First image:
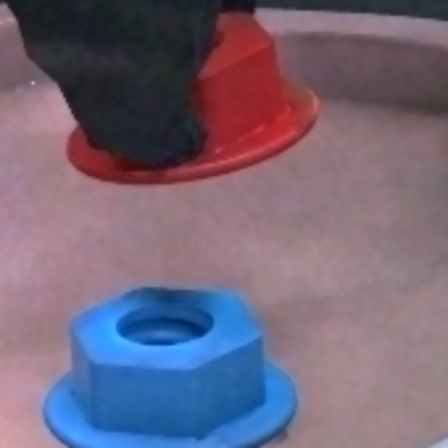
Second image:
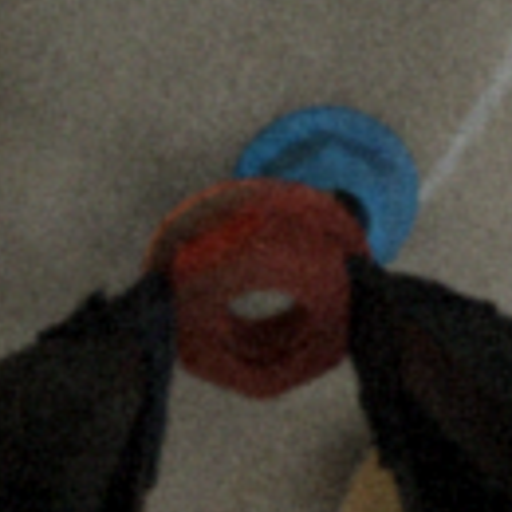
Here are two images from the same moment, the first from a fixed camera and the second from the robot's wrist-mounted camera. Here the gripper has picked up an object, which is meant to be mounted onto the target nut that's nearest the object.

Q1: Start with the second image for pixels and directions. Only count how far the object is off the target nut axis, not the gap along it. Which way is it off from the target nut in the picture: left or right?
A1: Left
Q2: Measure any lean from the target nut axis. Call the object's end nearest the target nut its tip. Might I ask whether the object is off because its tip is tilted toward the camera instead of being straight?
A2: Yes
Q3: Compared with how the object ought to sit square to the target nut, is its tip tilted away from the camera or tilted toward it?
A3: Toward it
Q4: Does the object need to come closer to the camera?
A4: No.
